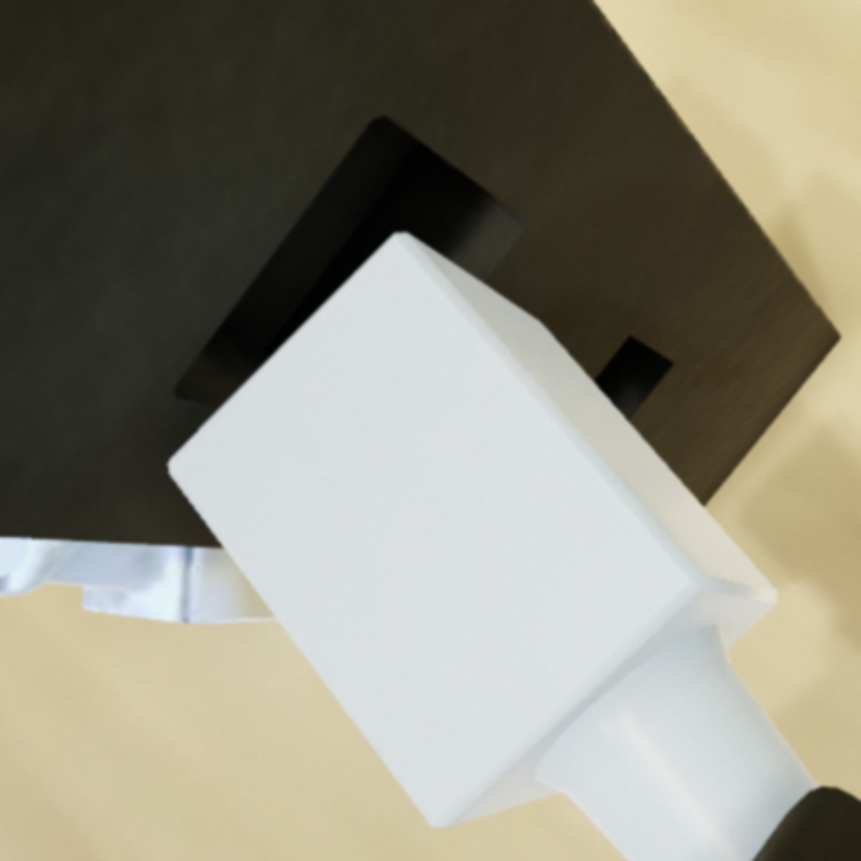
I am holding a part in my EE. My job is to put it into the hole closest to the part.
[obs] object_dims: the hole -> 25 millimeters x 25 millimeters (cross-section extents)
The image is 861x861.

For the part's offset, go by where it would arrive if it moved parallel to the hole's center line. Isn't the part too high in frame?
No
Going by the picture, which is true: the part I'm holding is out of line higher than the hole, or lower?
lower
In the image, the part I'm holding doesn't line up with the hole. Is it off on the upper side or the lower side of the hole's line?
lower
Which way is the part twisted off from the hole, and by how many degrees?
Clockwise, 2°
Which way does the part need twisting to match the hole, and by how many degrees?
Counterclockwise, 2°
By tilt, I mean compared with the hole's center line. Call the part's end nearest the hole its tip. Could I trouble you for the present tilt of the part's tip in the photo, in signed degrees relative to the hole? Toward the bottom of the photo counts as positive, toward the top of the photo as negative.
-8°
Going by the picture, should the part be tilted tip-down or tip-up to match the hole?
tip-down
